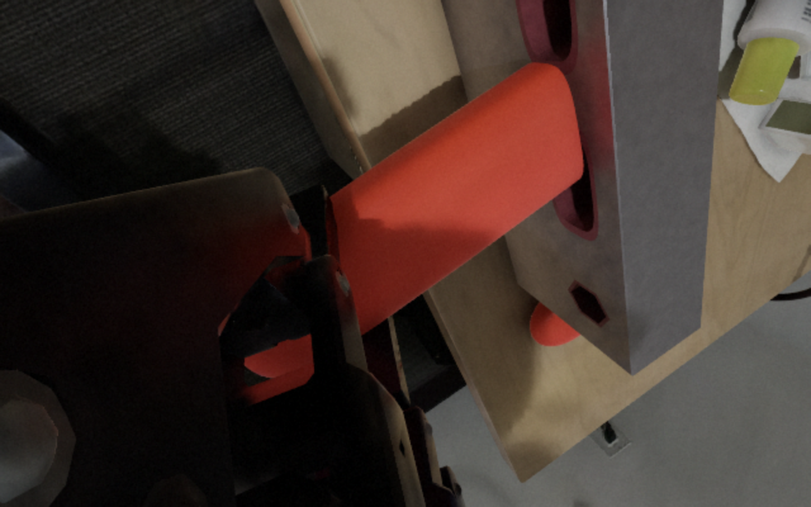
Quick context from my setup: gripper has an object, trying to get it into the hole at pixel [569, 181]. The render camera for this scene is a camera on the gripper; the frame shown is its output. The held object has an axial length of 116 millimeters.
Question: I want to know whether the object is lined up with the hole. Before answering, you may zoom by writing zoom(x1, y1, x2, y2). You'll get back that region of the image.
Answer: zoom(310, 0, 780, 470)
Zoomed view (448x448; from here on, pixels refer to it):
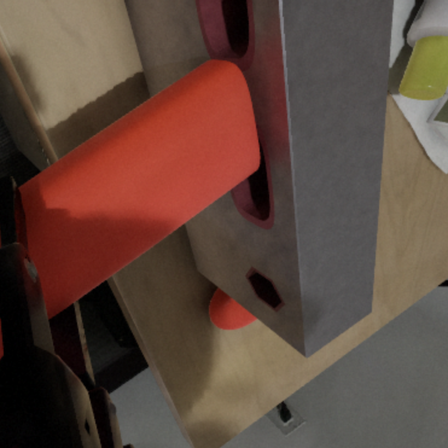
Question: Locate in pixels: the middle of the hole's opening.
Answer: (246, 173)
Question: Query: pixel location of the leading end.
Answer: (233, 118)
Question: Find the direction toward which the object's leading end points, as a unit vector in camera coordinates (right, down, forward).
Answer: [0.81, -0.57, 0.16]
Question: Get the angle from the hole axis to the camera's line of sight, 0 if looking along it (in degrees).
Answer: 59 deg
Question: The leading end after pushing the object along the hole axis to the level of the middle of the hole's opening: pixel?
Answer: (243, 112)
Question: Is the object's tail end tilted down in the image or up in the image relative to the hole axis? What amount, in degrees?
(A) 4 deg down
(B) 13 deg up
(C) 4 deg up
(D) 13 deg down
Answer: A
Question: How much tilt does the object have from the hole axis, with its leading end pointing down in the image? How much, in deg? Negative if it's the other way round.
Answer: -4
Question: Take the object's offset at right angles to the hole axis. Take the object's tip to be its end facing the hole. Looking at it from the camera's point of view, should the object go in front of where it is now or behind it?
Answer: behind
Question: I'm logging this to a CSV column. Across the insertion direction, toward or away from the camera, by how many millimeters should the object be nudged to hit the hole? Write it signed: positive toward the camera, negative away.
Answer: -16.7
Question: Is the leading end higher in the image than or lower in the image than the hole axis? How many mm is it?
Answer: higher, 18.7 mm
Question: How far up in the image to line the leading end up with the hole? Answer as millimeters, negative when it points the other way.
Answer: -18.7
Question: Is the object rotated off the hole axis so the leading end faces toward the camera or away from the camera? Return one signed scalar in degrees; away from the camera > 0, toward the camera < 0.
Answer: +1
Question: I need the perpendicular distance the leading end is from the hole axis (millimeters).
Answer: 25.1 mm
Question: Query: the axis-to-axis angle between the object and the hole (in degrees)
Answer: 4 deg
